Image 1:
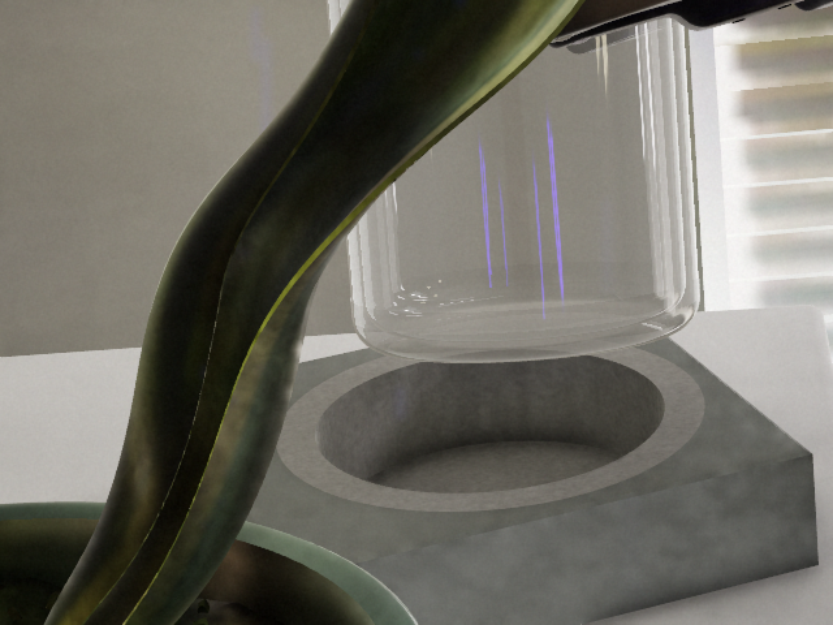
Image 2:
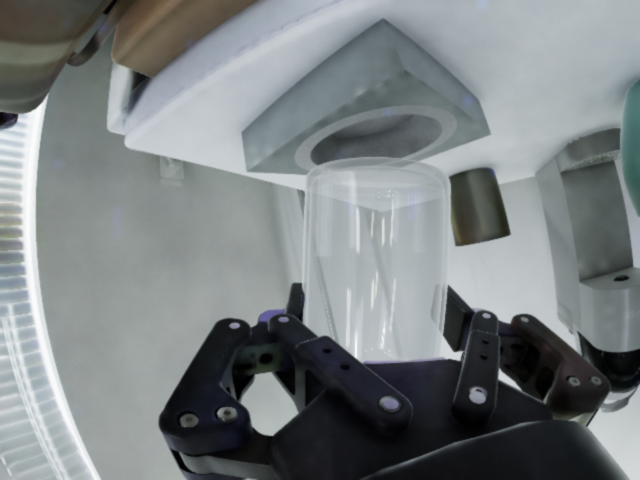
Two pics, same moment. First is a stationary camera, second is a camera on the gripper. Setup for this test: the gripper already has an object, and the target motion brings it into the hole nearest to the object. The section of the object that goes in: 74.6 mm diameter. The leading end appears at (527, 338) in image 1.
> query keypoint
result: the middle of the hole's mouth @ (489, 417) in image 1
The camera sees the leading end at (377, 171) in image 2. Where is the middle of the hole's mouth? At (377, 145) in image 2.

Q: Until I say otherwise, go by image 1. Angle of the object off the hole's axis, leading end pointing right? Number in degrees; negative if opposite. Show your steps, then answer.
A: Leading end at (527, 338)
50 mm back along its center line: (511, 106)
If it were straight, that would be at (507, 117)
The difference has a component of 5.0 px right
At about 4.76 px/mm, that's 5.0 / 4.76 = 1.1 mm
Its rear end leans asin(1.1 / 50) = 1° that way, so its leading end points left
So: -1

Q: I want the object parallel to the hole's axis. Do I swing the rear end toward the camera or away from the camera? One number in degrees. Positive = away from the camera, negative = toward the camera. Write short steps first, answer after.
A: If it were straight, the object would be seen about 68° from end-on
It's seen about 82° from end-on
Its rear end leans 82 - 68 = 14° away from the camera, so its leading end points toward the camera
So: -14
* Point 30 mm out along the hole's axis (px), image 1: (476, 288)
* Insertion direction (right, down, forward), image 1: [0.10, 0.93, 0.36]
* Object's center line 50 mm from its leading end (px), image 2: (375, 268)
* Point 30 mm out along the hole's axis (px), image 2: (389, 197)
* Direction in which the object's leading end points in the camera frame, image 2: [0.03, -1.00, -0.03]
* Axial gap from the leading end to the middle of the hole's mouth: 17.2 mm
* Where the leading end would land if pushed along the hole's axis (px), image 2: (370, 141)
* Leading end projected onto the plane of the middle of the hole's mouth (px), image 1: (534, 412)

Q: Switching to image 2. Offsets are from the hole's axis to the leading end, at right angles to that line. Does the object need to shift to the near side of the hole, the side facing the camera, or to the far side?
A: far

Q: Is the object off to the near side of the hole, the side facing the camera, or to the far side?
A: near

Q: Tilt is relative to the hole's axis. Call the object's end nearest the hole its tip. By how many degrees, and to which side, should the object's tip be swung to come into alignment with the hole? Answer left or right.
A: 13 degrees, left

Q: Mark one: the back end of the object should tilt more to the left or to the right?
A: right
